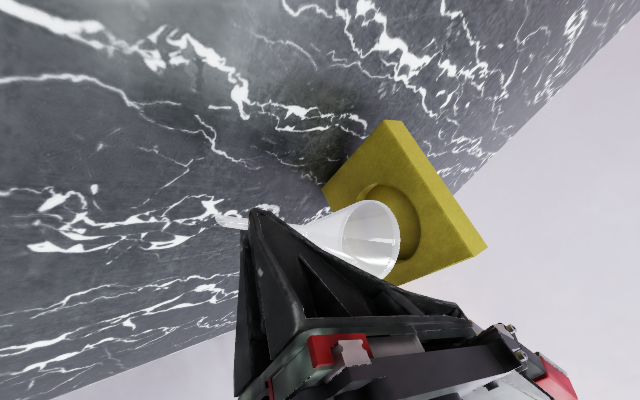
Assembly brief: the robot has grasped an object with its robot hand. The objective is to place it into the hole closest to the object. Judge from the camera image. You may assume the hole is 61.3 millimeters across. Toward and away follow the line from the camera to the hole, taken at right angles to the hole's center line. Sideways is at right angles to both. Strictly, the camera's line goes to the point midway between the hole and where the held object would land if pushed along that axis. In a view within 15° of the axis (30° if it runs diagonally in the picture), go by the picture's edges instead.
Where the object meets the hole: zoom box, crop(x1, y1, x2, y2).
crop(80, 30, 450, 400)
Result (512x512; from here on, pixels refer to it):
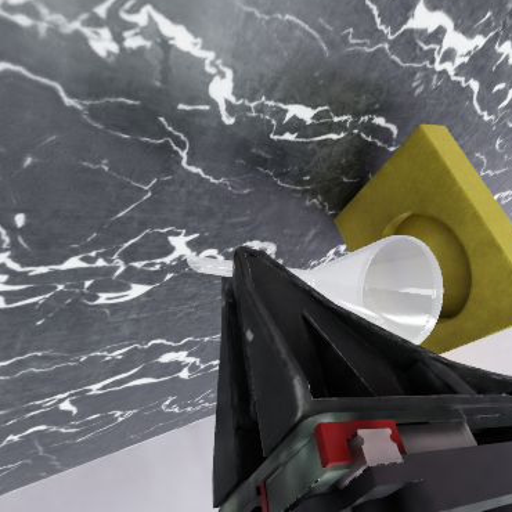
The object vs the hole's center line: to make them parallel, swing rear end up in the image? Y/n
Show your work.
Leading end at [397, 291]
50 mm back along its center line: [318, 280]
If it were straight, that would be at [323, 318]
The difference has a component of 37.1 px up in the image
At about 2.23 px/mm, that's 37.1 / 2.23 = 16.6 mm
Its rear end leans asin(16.6 / 50) = 19° that way, so its leading end points down in the image
So: No
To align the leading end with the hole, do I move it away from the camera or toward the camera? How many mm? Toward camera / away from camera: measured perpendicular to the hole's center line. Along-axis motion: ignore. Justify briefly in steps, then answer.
Leading end at [397, 291], hole at [418, 268]
Gap along the axis ≈ 11.4 mm
Pushed straight in, it lands at [410, 286]
Its miss has a component of 13.5 px away from the camera
Scale that way ≈ 1.4 px/mm
Offset = 13.5 / 1.4 = 9.6 mm
So: Toward, 9.6 mm
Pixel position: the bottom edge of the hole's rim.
[440, 324]
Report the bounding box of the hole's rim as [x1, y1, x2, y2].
[377, 211, 471, 324]
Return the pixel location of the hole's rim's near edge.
[466, 251]
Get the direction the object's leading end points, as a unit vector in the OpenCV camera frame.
[0.82, 0.18, 0.54]
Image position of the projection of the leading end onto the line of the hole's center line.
[404, 272]
